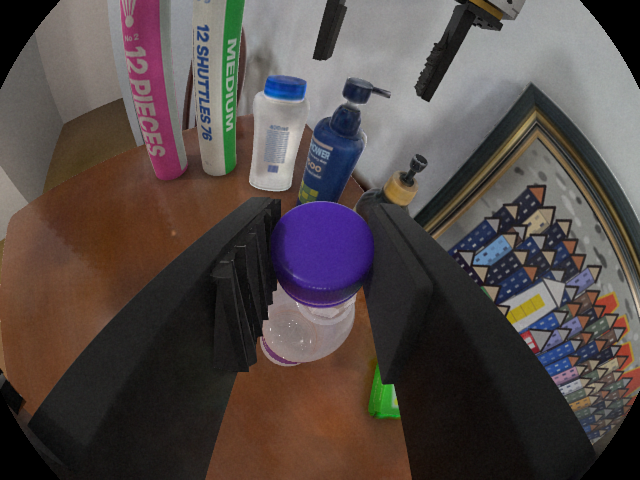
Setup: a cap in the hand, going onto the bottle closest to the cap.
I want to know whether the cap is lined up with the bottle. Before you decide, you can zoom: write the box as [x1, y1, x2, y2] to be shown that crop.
[210, 180, 410, 380]
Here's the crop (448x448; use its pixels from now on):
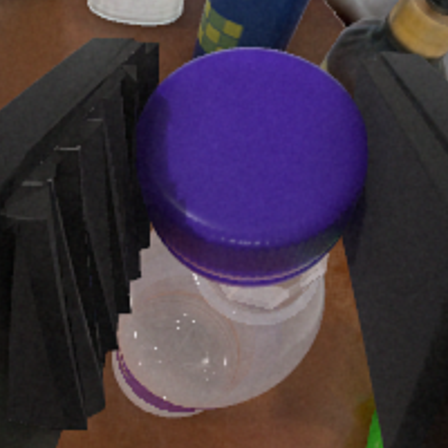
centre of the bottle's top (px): (275, 236)
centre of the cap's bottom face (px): (248, 192)
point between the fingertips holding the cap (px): (251, 138)
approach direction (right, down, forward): [-0.23, 0.50, 0.84]
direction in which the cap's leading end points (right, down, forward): [-0.03, 0.54, 0.84]
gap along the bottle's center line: 27.4 mm
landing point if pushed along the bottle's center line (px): (215, 250)

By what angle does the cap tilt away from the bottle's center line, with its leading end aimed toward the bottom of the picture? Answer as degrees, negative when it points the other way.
+2

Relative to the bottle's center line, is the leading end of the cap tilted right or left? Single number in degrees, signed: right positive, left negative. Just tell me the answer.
+11

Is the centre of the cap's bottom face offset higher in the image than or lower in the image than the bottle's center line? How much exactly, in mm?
3.9 mm lower
